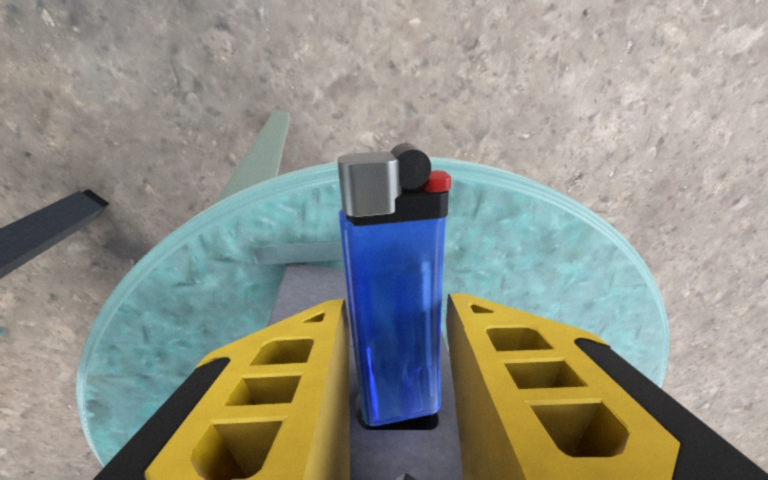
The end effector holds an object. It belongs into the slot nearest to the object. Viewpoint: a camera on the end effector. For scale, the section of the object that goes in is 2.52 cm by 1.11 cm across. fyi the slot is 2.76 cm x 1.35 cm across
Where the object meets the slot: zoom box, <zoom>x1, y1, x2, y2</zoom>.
<zoom>280, 110, 650, 480</zoom>
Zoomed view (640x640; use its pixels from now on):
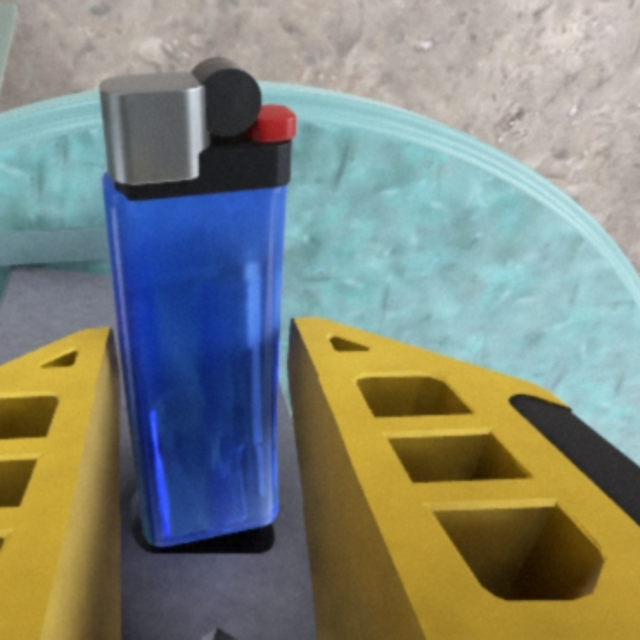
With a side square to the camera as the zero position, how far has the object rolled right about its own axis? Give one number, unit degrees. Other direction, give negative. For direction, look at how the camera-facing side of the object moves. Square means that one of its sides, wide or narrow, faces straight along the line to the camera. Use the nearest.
10
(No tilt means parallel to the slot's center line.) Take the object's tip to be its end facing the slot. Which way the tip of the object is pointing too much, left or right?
It points too much to the right.
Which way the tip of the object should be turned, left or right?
It should be turned to the left.
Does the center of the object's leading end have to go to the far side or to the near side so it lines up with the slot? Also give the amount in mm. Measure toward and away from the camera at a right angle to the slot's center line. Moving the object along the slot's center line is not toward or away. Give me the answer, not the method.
1.8 mm to the far side
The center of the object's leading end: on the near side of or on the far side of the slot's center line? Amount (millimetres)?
1.8 mm to the near side
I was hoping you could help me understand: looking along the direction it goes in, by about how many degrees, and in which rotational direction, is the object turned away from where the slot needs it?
3° counterclockwise
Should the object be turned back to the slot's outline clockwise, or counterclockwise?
clockwise
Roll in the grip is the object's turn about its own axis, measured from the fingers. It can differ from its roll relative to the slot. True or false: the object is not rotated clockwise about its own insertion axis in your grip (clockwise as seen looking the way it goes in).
True
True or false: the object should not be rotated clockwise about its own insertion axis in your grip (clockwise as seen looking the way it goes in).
False
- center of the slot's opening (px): (203, 521)
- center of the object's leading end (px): (208, 512)
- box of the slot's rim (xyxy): [130, 489, 274, 553]
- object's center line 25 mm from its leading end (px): (205, 409)
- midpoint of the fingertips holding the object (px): (202, 340)
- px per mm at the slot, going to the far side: 4.5
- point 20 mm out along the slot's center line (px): (224, 445)
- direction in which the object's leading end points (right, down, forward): [0.04, 0.90, 0.44]
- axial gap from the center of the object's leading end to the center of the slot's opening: 5.0 mm
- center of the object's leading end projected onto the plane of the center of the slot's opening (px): (203, 531)
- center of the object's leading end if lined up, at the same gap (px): (208, 503)
